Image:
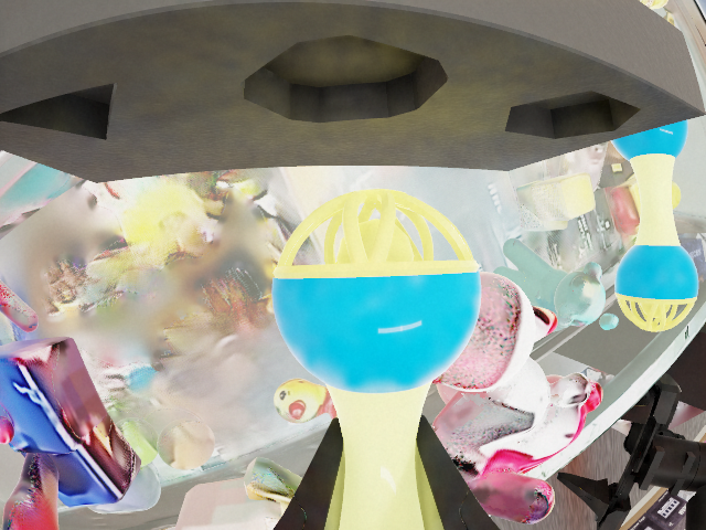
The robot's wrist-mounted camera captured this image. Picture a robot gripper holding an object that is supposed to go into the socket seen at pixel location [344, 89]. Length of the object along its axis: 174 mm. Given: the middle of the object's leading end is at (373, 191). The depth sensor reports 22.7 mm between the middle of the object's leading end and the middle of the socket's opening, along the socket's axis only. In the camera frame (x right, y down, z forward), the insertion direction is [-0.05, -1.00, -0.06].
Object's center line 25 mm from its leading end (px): (375, 271)
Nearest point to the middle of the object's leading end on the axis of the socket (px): (348, 176)

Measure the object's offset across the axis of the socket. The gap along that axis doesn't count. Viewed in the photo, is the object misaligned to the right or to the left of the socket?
Right
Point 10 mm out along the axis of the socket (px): (346, 126)

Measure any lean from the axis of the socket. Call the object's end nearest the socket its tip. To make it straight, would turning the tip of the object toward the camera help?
Yes
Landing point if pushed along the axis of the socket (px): (369, 122)

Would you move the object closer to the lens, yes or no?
Yes
